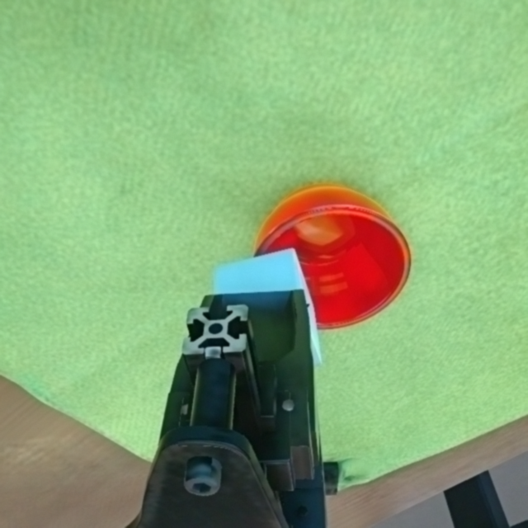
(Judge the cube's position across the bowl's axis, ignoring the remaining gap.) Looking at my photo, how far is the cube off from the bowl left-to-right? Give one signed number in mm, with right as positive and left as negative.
-19.3 mm
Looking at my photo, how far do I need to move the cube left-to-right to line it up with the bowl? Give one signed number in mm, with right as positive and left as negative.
+19.3 mm
